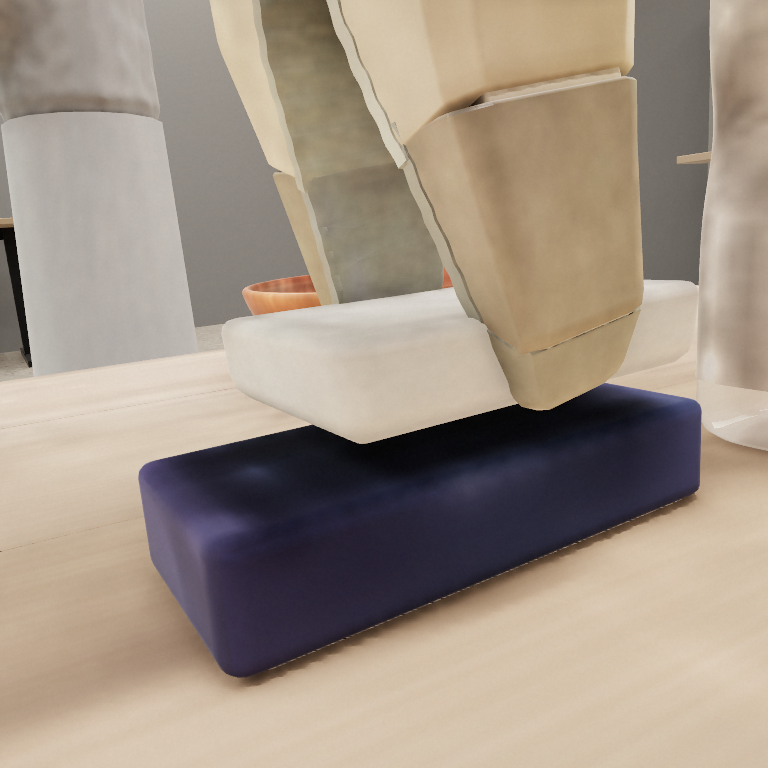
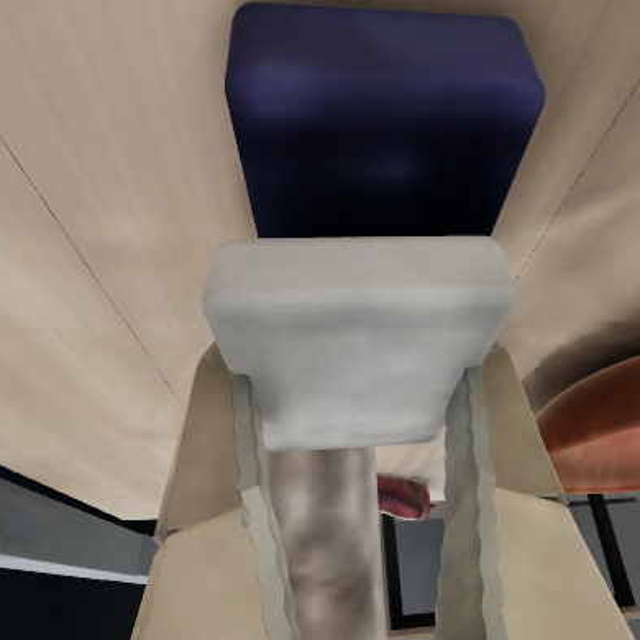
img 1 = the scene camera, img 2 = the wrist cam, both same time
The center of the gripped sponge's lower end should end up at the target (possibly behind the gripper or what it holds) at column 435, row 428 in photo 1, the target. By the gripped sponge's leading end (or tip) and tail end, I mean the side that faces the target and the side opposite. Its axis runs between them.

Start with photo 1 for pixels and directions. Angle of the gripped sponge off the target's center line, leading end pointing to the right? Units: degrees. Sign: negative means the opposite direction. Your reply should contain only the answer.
0

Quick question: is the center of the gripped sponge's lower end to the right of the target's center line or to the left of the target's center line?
right
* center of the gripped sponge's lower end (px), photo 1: (463, 383)
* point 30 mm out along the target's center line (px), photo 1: (427, 307)
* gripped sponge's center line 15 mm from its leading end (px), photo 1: (459, 321)
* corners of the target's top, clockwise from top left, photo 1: (128, 463), (543, 369), (710, 397), (214, 548)
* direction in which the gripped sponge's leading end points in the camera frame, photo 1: [0.08, 0.97, 0.21]
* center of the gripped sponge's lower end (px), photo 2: (356, 334)
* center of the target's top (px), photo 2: (373, 292)
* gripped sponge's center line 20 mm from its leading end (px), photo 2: (361, 398)
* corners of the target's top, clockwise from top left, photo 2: (222, 79), (556, 83), (434, 378), (291, 385)
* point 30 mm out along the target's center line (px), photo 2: (381, 386)
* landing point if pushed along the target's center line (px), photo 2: (354, 302)
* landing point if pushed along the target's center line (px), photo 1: (465, 428)
